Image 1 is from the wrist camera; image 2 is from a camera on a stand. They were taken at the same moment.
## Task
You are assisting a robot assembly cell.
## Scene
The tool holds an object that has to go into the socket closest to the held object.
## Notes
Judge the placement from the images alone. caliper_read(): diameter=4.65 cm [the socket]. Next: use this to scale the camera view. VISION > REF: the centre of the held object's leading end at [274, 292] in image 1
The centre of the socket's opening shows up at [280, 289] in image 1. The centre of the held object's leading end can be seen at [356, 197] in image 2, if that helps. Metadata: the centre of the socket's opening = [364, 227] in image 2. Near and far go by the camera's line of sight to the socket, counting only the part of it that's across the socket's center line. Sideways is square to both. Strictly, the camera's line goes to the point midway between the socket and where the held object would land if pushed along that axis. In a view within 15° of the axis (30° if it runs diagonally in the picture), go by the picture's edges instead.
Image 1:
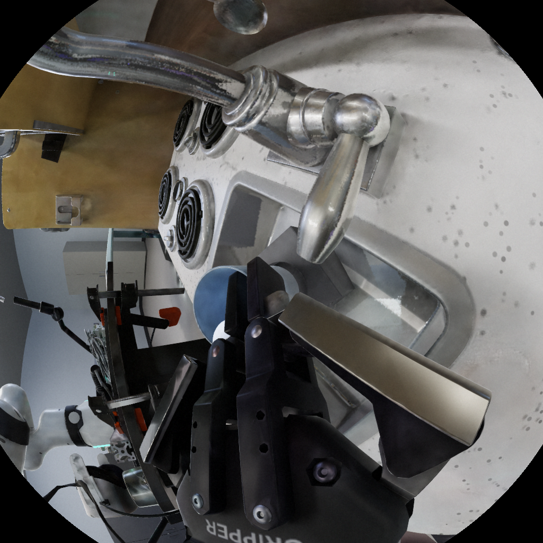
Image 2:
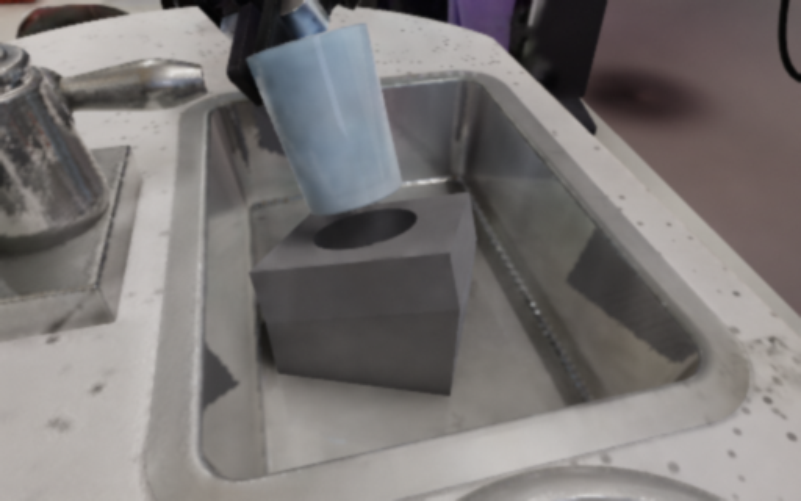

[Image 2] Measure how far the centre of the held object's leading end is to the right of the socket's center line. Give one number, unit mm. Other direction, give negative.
-0.6
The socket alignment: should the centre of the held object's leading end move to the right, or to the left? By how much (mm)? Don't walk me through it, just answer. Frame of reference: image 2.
0.6 mm right
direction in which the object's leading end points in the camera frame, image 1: [0.40, -0.08, 0.92]
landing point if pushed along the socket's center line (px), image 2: [363, 227]
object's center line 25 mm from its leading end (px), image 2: [338, 141]
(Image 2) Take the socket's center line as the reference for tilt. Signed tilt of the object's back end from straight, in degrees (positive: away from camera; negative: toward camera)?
+2°
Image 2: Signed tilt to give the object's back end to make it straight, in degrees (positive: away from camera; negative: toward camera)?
-2°
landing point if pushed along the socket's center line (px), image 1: [281, 289]
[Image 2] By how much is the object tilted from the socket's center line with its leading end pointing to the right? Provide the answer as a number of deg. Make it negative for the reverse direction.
4
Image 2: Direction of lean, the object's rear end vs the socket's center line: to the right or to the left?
left
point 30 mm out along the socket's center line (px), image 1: [263, 296]
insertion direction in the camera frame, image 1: [0.46, -0.11, 0.88]
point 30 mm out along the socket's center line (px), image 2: [348, 161]
